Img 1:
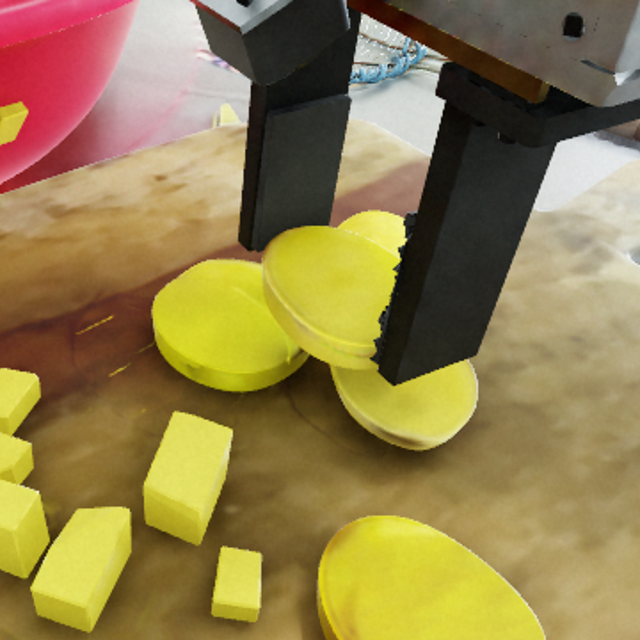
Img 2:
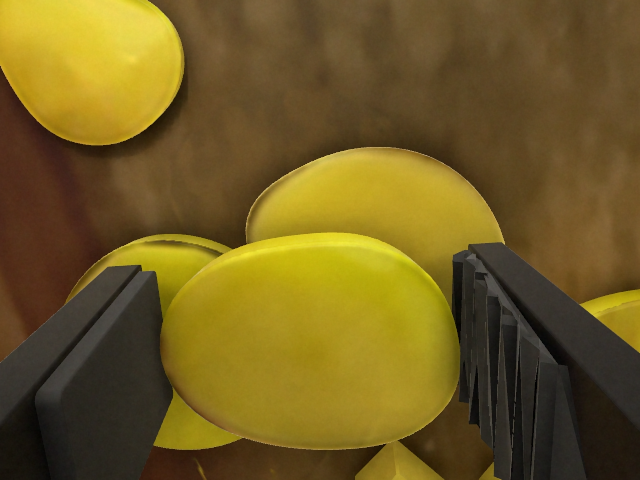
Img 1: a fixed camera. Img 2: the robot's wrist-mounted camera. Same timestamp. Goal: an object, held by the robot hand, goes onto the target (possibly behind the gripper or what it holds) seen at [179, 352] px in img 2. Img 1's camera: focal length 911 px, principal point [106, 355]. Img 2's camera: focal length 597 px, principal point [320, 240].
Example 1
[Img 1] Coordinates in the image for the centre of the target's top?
[235, 310]
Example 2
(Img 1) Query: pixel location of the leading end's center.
[337, 307]
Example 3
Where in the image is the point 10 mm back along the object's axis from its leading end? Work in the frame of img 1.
[342, 280]
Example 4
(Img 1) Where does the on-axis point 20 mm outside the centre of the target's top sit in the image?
[241, 260]
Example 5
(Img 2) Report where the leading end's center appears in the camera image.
[311, 329]
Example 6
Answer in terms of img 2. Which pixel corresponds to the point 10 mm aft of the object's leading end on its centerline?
[311, 352]
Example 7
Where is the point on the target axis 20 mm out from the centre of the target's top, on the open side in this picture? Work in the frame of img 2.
[162, 396]
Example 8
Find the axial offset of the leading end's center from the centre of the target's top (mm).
20.0
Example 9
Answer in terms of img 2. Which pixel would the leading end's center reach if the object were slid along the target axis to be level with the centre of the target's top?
[308, 294]
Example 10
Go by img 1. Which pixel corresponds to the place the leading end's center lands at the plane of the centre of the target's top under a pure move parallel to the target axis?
[326, 358]
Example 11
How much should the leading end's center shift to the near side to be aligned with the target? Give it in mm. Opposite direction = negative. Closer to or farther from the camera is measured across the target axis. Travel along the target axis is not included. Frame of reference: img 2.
-21.1
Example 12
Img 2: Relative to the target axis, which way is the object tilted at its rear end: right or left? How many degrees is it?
1° left
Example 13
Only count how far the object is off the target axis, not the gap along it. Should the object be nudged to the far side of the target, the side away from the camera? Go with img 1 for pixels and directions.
Yes
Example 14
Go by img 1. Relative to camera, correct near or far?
Far
